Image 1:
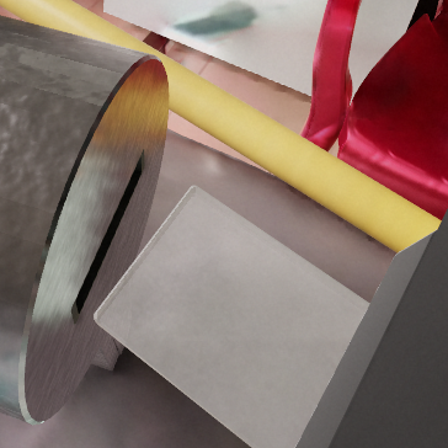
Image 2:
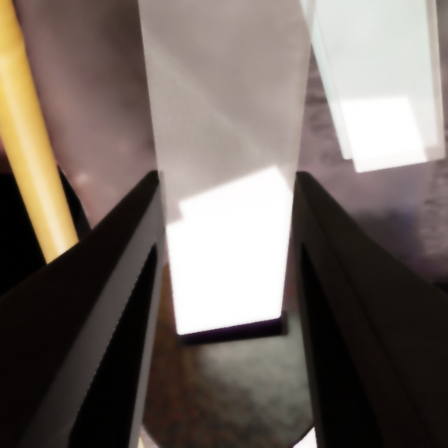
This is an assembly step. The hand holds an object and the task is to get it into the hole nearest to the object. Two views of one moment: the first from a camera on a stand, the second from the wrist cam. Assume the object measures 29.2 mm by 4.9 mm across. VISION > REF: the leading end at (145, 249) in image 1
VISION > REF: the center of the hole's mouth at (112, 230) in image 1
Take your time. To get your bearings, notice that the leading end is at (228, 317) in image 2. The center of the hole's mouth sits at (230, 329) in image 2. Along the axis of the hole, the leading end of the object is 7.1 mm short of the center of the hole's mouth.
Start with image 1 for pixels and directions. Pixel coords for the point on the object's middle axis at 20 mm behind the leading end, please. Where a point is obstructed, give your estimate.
(238, 318)
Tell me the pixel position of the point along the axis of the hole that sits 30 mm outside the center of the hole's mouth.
(272, 280)
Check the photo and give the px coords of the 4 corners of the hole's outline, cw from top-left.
(141, 155), (141, 173), (78, 315), (75, 300)
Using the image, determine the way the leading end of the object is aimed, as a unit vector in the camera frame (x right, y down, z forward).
[-0.81, -0.51, 0.29]
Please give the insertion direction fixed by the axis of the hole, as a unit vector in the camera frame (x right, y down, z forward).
[-0.95, -0.25, 0.17]
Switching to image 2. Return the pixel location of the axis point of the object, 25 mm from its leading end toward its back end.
(228, 266)
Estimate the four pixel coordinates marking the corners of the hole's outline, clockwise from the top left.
(182, 324), (280, 311), (282, 334), (180, 346)
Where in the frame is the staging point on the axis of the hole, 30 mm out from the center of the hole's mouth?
(195, 282)
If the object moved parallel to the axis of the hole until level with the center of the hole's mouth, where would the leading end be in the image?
(235, 327)
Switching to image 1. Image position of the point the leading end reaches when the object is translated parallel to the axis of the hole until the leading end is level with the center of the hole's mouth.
(108, 238)
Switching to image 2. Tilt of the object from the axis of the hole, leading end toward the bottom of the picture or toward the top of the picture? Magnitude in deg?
5.0 degrees down
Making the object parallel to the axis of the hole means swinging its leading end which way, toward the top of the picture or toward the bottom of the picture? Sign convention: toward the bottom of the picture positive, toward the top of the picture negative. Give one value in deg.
-5.0
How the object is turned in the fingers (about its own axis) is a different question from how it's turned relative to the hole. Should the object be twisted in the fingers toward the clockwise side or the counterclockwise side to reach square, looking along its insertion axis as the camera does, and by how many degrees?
the clockwise side, 9.9 degrees
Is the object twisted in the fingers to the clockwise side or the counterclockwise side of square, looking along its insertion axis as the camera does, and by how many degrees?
the counterclockwise side, 9.9 degrees
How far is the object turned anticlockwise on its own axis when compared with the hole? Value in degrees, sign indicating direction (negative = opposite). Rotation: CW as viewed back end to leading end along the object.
11.0
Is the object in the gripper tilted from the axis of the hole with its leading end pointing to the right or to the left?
left
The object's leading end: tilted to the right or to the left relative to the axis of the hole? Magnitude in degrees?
17.3 degrees left
